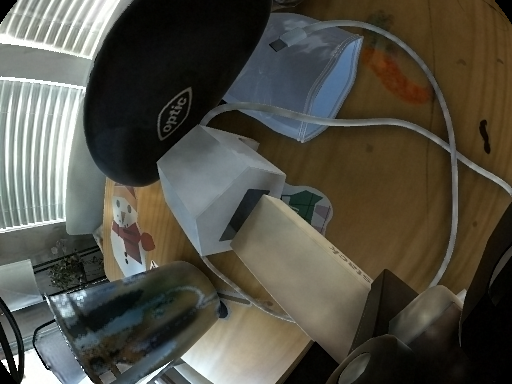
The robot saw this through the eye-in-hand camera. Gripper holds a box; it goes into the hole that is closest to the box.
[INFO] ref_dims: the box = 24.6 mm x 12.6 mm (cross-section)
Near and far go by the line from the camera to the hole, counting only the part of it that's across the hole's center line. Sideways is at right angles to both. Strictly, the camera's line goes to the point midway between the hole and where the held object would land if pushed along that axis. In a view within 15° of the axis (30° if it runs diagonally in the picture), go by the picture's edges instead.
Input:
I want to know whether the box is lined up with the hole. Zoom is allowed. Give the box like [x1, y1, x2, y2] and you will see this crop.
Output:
[210, 160, 410, 360]
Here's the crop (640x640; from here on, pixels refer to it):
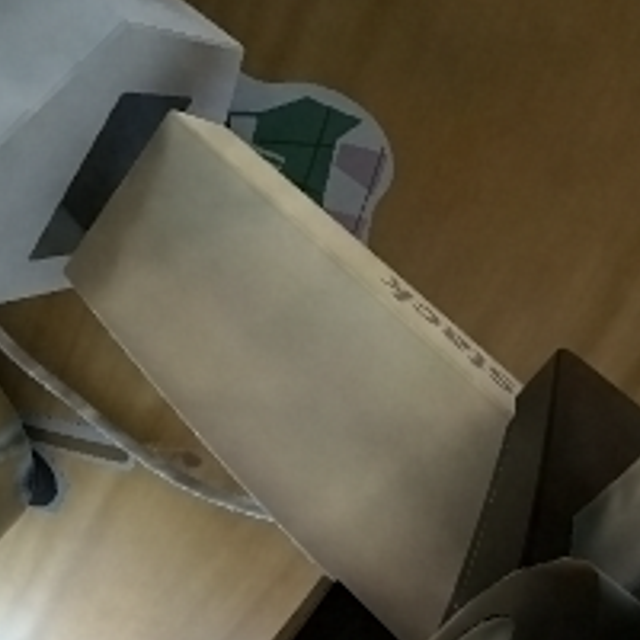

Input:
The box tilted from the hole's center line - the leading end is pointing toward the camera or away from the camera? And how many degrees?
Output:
4.9° away

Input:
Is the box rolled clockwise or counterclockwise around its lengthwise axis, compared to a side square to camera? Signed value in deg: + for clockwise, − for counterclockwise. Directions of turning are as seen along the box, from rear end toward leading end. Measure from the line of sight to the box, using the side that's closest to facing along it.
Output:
-22.0

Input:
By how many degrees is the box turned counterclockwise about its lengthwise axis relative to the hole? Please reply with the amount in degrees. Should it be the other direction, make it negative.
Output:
-7.4

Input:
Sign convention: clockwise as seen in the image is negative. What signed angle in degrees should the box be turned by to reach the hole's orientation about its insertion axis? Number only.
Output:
7.4

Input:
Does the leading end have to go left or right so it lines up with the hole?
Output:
Left

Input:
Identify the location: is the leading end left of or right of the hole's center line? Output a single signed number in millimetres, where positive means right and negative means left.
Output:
1.5

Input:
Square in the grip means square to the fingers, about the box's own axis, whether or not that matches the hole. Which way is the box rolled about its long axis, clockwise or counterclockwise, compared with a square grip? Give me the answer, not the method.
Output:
Clockwise
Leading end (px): (143,197)
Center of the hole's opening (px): (110,180)
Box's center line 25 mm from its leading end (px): (284,341)
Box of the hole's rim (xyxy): [26, 91, 194, 262]
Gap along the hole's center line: 4.9 mm
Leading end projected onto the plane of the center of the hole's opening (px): (119,173)
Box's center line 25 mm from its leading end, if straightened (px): (288,342)
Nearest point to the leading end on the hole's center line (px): (134,205)
